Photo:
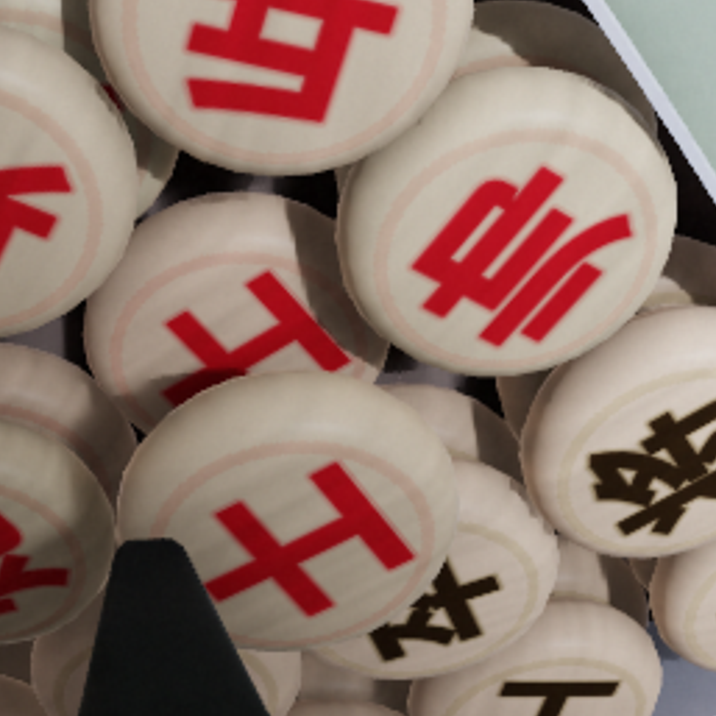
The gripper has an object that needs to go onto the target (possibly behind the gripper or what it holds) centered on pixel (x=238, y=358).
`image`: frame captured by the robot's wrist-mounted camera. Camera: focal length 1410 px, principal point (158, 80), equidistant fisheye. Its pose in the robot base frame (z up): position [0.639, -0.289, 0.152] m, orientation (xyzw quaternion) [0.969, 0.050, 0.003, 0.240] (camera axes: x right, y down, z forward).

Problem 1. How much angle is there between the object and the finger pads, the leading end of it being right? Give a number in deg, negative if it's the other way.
4
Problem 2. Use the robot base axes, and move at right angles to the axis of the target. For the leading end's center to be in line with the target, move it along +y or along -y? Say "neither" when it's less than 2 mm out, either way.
+y
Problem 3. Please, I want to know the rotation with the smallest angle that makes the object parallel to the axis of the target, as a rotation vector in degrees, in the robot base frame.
[3, -1, 0]
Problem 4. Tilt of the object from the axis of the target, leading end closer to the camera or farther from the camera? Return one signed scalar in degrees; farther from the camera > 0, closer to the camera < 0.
3
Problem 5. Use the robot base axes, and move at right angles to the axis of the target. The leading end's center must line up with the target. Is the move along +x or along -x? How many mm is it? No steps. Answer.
4.0 mm -x
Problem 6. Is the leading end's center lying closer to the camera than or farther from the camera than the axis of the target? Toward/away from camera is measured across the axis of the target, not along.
farther
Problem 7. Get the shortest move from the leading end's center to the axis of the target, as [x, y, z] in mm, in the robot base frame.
[-4.0, 3.8, 0.0]
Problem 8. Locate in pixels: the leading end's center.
(284, 484)
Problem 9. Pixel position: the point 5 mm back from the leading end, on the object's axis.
(289, 525)
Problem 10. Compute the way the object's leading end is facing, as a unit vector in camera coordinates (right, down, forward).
[0.00, -0.42, 0.91]
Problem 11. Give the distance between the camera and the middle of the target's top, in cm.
12.0 cm
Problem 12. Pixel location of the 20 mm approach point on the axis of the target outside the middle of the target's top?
(245, 527)
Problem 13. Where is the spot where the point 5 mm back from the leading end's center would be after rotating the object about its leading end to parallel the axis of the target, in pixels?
(288, 528)
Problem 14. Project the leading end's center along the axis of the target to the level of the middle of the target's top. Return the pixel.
(278, 396)
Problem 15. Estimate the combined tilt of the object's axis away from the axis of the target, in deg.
3
